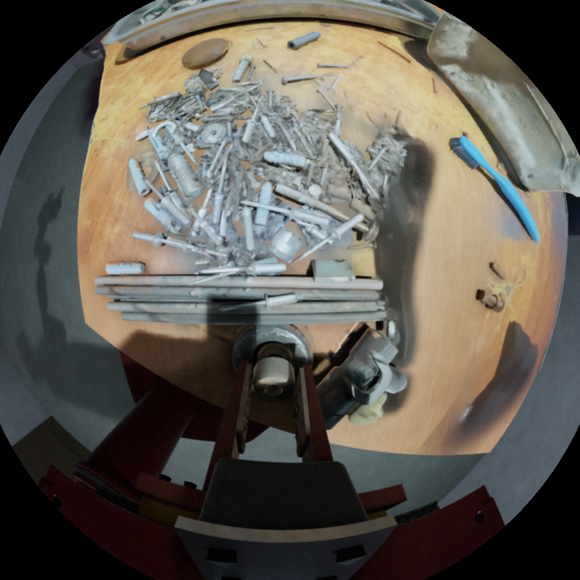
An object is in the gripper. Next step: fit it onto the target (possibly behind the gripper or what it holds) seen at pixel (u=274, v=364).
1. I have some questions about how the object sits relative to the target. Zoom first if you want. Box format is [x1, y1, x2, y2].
[220, 300, 320, 400]
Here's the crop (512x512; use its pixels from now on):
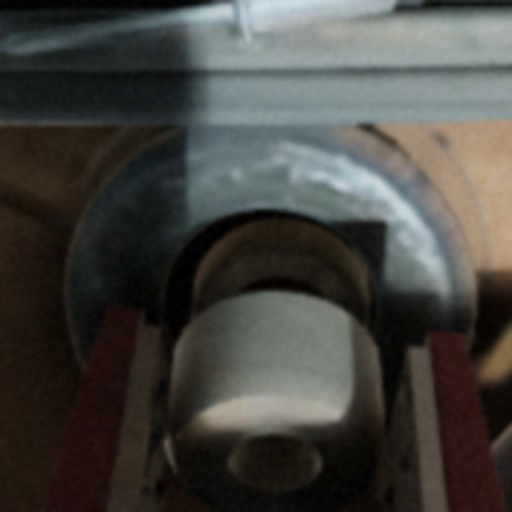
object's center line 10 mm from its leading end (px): (275, 435)
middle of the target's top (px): (280, 328)
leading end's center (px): (276, 368)
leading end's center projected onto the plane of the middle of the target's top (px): (279, 311)
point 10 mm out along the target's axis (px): (278, 365)
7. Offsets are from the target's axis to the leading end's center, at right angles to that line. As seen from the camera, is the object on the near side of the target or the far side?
near
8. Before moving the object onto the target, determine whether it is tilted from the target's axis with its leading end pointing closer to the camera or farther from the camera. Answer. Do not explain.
closer
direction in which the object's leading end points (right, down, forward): [-0.04, -0.39, 0.92]
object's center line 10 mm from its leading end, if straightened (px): (274, 413)
